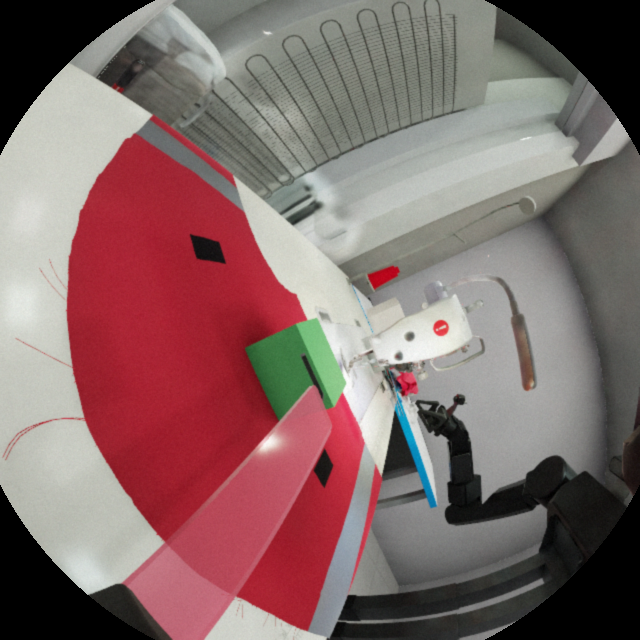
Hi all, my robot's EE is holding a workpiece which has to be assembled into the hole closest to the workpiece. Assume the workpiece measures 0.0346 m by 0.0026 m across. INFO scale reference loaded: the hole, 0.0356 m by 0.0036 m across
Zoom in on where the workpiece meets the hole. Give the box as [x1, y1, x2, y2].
[120, 250, 440, 570]
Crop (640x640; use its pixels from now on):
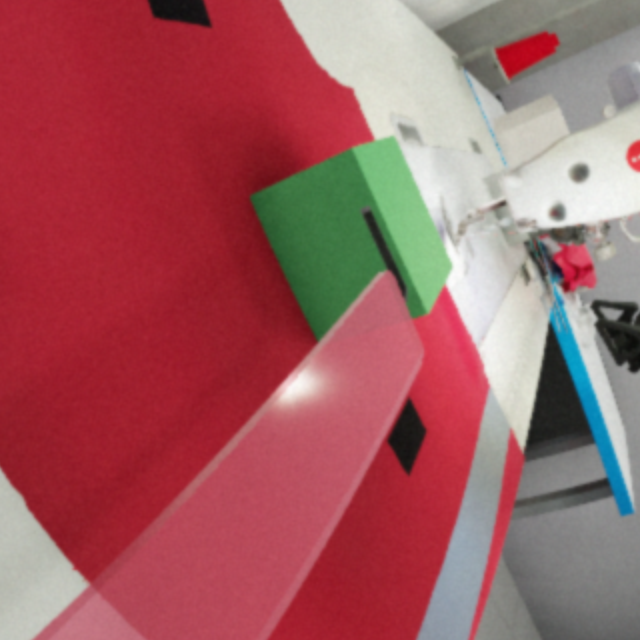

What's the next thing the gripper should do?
Swing the workpiece's tail end 2.1° right and 4.5° toward the top of the picture, pivoting on its leading end. Twist it 4.9° counterclockwise, as seen from its tail end. Shift the workpiece 15.3 mm left and 9.3 mm toward the top of the picture. Then guide it straight in.

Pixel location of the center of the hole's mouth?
x=386, y=255

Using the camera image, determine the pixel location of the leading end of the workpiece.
x=406, y=315

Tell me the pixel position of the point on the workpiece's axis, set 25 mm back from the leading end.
x=379, y=358

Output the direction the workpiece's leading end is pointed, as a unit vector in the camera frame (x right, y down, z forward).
[0.30, -0.17, 0.94]

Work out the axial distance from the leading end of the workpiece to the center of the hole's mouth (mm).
28.5

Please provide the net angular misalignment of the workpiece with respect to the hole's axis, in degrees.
5.0
